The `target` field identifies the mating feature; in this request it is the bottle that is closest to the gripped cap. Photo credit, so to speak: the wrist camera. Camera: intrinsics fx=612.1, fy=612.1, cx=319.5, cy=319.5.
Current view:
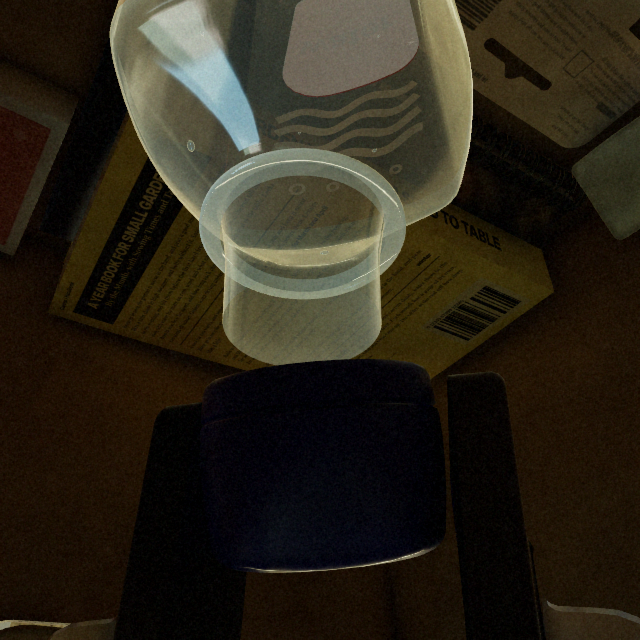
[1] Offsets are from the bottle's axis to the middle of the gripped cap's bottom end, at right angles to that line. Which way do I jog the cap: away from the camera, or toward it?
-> away

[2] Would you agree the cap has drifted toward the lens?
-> Yes

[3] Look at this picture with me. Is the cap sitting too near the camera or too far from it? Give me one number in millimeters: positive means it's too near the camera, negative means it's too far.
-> +0.6 mm

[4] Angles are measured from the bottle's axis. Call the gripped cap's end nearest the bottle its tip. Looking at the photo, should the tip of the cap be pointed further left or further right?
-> It should be pointed further right.

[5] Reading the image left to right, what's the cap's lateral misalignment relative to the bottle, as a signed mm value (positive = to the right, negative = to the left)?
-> +1.9 mm

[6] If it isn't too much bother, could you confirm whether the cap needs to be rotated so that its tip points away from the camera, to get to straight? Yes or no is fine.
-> Yes

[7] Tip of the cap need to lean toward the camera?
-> No

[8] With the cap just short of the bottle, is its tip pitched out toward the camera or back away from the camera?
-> Out toward the camera
